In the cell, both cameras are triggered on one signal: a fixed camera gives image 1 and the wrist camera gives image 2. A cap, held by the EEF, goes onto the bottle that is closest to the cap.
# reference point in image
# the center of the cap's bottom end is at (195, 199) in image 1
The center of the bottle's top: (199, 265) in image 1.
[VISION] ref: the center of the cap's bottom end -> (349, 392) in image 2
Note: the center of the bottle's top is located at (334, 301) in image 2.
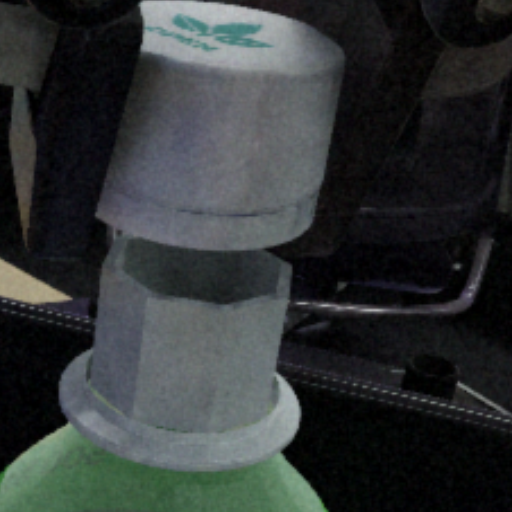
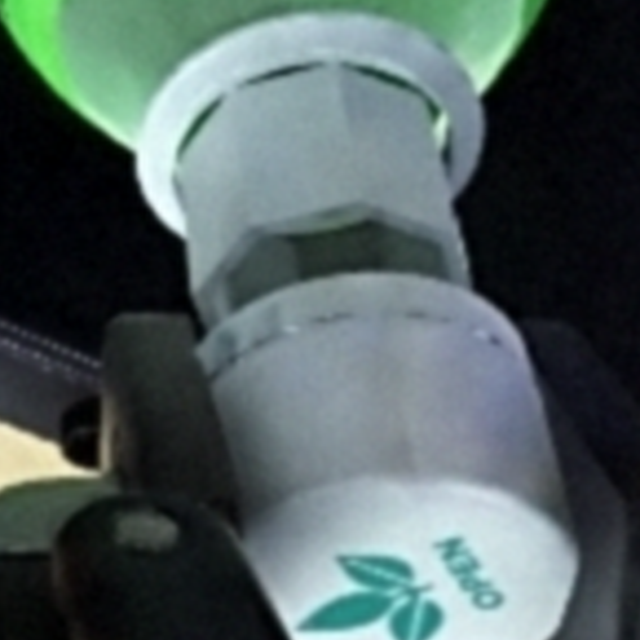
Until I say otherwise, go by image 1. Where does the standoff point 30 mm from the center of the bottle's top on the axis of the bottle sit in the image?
(234, 22)
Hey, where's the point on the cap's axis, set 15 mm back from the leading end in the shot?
(212, 80)
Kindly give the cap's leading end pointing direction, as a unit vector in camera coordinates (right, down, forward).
[-0.11, 0.87, 0.49]
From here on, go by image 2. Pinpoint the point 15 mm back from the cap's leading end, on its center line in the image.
(376, 538)
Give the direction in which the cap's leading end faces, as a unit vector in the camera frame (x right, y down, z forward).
[-0.01, -0.67, 0.75]
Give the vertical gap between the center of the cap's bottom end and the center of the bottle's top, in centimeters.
0.8
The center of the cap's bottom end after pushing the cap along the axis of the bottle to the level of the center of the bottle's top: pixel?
(338, 323)
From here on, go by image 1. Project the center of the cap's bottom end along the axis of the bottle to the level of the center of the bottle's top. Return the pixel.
(187, 255)
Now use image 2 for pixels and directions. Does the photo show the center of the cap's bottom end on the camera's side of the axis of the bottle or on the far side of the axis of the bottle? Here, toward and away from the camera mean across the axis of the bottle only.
Far side
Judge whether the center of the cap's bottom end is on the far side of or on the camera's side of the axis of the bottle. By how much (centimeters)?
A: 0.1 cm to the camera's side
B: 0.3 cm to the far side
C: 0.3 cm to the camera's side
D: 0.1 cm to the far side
B
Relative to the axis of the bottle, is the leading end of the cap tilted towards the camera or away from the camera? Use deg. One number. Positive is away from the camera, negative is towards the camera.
2.0
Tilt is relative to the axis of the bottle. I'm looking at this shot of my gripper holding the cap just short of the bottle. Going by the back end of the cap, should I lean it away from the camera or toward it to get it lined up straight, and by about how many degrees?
Away from the camera, 2.0°
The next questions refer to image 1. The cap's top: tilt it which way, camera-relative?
Away from the camera.
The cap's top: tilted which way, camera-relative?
Toward the camera.
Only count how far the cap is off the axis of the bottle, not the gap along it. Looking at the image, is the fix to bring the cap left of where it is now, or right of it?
The fix is to bring it right.
